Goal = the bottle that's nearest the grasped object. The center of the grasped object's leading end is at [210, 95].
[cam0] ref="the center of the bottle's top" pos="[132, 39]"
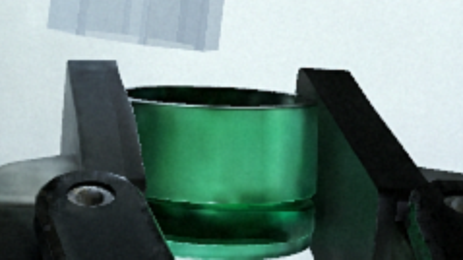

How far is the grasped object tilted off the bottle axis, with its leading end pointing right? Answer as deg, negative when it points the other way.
-6

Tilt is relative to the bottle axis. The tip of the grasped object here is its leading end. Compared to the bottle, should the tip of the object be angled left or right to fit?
Right.

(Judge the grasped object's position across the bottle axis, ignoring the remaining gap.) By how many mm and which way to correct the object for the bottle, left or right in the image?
12 mm left

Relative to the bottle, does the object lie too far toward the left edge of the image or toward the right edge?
It lies too far toward the right edge.

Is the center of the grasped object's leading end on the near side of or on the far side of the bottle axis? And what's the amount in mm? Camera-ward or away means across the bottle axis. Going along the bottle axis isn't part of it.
Can't tell exactly from this view: probably between 7 mm to the near side and 14 mm to the far side. I'd look again from closer, or from another side.
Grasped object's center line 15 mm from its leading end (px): [208, 201]
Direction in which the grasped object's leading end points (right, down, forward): [0.03, -1.00, 0.06]
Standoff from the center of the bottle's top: 6 mm
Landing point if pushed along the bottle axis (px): [215, 51]
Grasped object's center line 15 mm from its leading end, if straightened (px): [197, 200]
